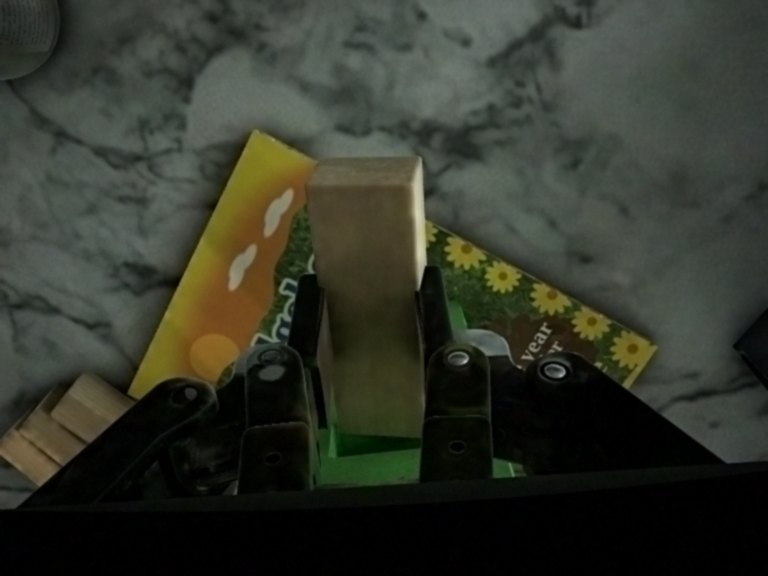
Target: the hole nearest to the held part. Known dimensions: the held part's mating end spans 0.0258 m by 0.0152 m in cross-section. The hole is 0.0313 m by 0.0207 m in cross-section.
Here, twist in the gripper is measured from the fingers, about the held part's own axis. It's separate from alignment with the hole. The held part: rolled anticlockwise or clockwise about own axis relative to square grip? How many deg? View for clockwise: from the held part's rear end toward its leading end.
10.9° clockwise
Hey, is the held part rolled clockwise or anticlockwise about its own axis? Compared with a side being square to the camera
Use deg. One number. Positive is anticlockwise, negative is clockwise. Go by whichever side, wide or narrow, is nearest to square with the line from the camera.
-14.2
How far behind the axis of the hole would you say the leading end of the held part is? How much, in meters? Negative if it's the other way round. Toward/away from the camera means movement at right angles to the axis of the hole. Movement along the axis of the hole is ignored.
-0.003
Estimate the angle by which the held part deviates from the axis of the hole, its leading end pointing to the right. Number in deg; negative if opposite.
-1.0
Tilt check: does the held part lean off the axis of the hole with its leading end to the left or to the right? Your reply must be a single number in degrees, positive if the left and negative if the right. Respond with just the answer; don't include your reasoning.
1.0
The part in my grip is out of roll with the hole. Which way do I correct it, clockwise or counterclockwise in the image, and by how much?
Counterclockwise, by 12.0°.
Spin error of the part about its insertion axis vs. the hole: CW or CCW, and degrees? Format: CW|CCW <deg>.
CW 12.0
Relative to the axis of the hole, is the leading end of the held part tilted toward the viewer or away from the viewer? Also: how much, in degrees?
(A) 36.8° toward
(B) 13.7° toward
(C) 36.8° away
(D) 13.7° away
D
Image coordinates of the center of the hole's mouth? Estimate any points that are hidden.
(383,434)
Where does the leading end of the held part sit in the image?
(386,419)
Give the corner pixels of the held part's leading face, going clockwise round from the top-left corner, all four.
(348,400), (434,404), (427,439), (337,435)
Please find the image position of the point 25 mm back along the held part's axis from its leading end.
(378,347)
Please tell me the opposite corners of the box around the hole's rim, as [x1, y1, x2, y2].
[327, 411, 440, 459]
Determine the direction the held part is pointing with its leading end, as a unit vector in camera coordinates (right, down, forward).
[0.09, 0.85, 0.52]
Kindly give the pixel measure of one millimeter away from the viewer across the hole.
1.7
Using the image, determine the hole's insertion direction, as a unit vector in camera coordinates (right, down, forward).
[0.13, 0.94, 0.31]
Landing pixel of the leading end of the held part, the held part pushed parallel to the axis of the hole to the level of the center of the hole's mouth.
(389,438)
